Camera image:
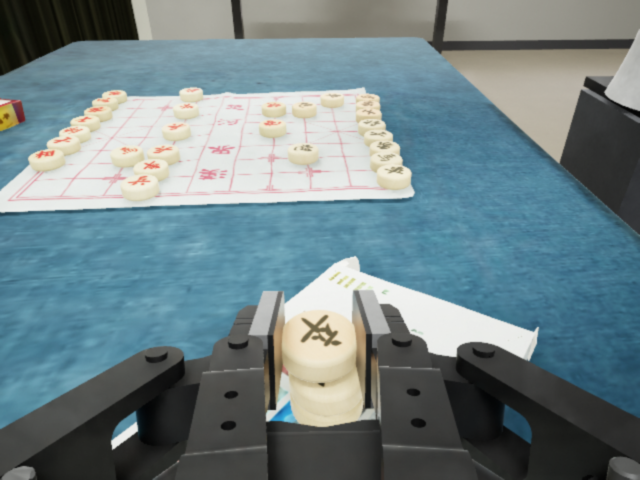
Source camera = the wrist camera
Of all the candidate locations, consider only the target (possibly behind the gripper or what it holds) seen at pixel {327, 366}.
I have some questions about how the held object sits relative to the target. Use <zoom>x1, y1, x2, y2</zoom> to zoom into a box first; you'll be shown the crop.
<zoom>210, 290, 370, 450</zoom>
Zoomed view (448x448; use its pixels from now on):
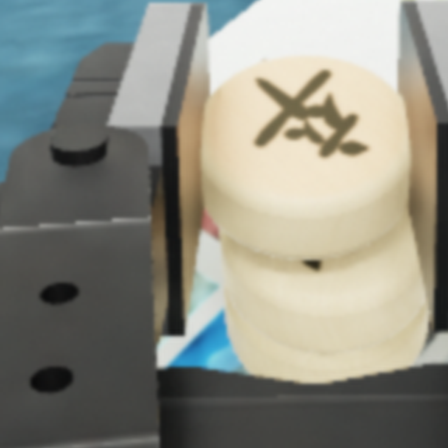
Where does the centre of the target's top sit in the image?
[327, 213]
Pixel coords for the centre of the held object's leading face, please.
[305, 182]
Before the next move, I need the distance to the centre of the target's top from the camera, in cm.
16.0 cm
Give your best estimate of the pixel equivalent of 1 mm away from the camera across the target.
6.6
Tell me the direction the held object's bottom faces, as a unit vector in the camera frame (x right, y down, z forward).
[0.00, 0.85, 0.53]
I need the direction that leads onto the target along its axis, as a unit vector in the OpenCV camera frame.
[0.01, 0.84, 0.55]
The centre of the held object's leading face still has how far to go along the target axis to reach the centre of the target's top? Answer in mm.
2 mm
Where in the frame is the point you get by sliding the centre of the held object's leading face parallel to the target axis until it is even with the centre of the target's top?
[305, 195]
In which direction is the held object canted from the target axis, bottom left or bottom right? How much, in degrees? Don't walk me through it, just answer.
0°
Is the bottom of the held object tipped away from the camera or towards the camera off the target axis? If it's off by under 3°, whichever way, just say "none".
none
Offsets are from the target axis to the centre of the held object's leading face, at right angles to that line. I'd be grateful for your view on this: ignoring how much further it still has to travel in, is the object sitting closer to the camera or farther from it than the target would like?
farther
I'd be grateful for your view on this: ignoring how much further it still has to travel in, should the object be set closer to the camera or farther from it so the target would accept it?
closer
